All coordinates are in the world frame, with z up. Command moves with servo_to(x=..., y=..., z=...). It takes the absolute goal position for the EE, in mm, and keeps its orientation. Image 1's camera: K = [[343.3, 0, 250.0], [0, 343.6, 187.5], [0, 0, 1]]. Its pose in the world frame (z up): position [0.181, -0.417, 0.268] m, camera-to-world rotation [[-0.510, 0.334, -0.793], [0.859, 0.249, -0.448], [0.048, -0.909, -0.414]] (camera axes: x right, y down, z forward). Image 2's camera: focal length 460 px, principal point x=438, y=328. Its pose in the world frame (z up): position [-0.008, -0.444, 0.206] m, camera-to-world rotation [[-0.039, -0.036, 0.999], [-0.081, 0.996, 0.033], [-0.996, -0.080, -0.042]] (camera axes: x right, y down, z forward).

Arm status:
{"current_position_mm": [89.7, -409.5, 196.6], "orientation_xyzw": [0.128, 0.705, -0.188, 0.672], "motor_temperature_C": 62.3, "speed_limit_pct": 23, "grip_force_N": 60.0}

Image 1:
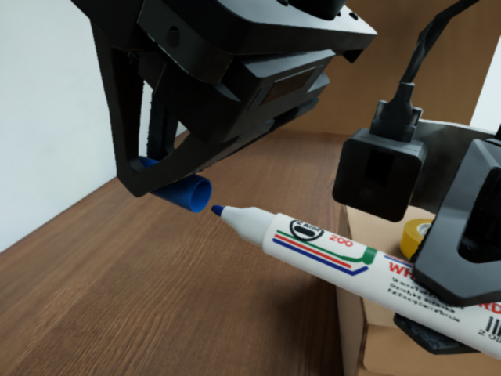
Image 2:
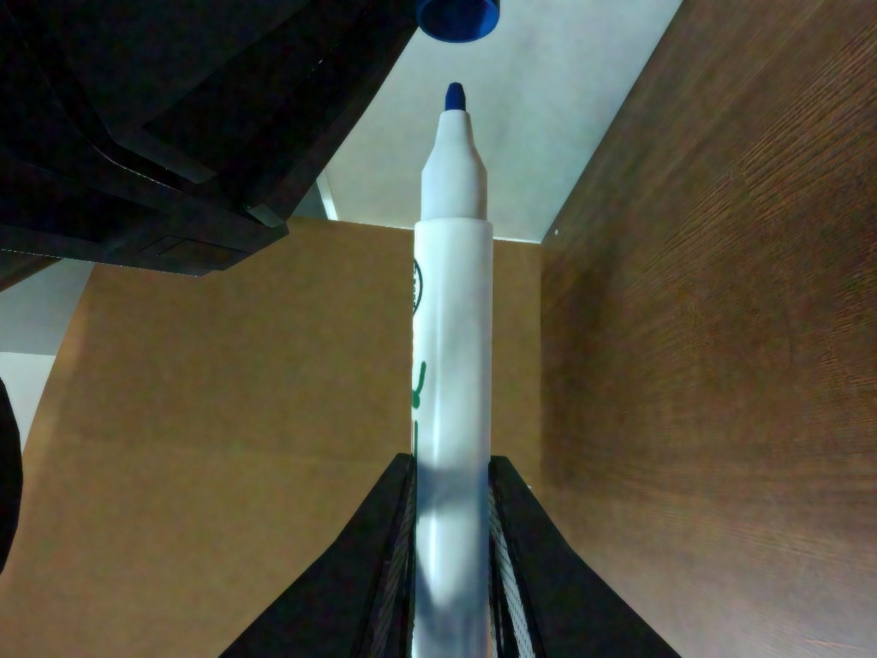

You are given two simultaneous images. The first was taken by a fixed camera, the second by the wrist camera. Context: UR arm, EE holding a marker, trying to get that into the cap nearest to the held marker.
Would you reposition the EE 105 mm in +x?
servo_to(x=194.7, y=-409.5, z=196.6)

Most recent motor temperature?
62.3 C
